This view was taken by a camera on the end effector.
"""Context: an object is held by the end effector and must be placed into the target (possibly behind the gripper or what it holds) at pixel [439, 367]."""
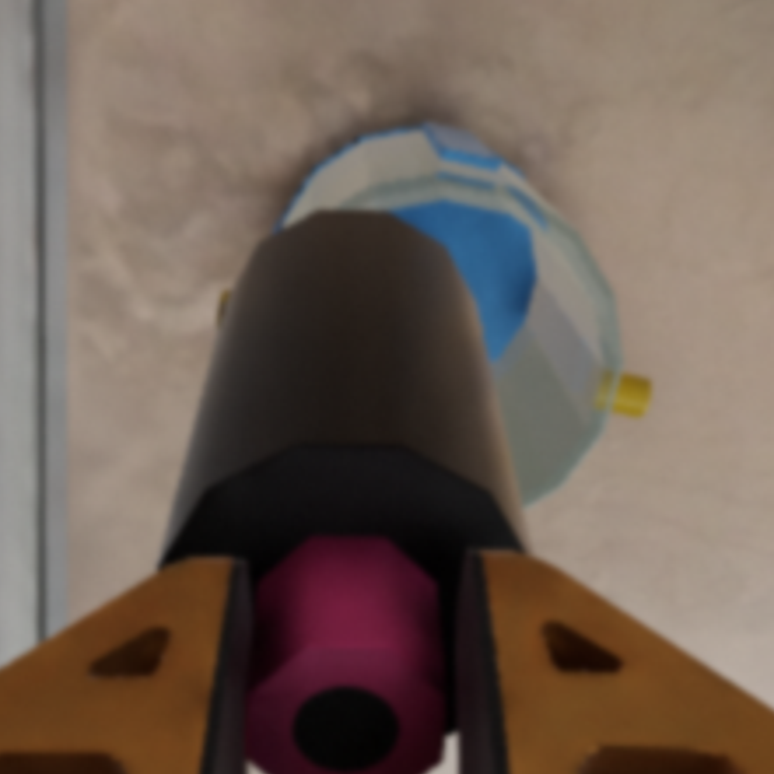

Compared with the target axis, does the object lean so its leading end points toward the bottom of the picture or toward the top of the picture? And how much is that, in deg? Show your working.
Leading end at (351, 330)
50 mm back along its center line: (348, 513)
If it were straight, that would be at (351, 445)
The difference has a component of 69.7 px toward the bottom of the picture
At about 9.84 px/mm, that's 69.7 / 9.84 = 7.1 mm
Its back end leans asin(7.1 / 50) = 8° that way, so its leading end points toward the top of the picture
Answer: 8° up

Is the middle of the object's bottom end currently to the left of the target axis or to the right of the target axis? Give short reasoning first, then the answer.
Leading end at (351, 330), target at (439, 367)
Gap along the axis ≈ 9.6 mm
Pushed straight in, it lands at (351, 314)
Its miss has a component of 87.8 px left
Scale that way ≈ 7.25 px/mm
Offset = 87.8 / 7.25 = 12.1 mm
Answer: left

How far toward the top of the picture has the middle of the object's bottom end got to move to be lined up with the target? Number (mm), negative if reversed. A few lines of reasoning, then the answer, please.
Leading end at (351, 330), target at (439, 367)
Gap along the axis ≈ 9.6 mm
Pushed straight in, it lands at (351, 314)
Its miss has a component of 53.4 px toward the top of the picture
Scale that way ≈ 7.1 px/mm
Offset = 53.4 / 7.1 = 7.5 mm
Answer: -7.5

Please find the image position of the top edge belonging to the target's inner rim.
(440, 199)

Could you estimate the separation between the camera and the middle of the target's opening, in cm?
18.9 cm

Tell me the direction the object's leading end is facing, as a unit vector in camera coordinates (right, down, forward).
[-0.03, -0.45, 0.89]
